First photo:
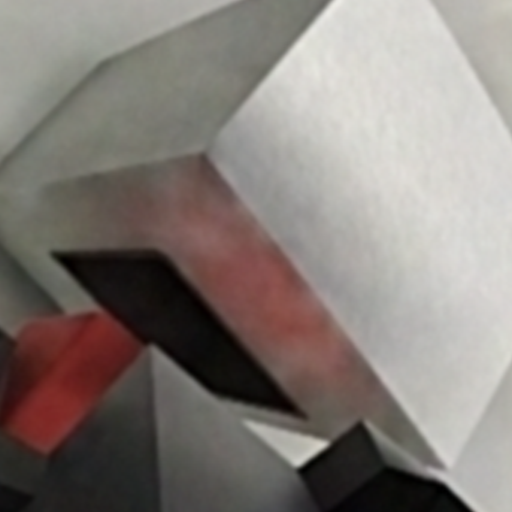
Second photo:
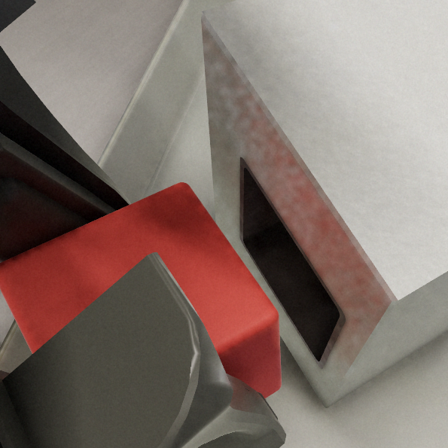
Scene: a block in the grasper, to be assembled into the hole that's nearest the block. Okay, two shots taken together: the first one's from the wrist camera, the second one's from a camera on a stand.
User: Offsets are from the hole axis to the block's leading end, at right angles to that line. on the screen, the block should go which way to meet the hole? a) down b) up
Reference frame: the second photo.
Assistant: a

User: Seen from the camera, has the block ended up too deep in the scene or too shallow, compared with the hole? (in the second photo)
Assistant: Too shallow
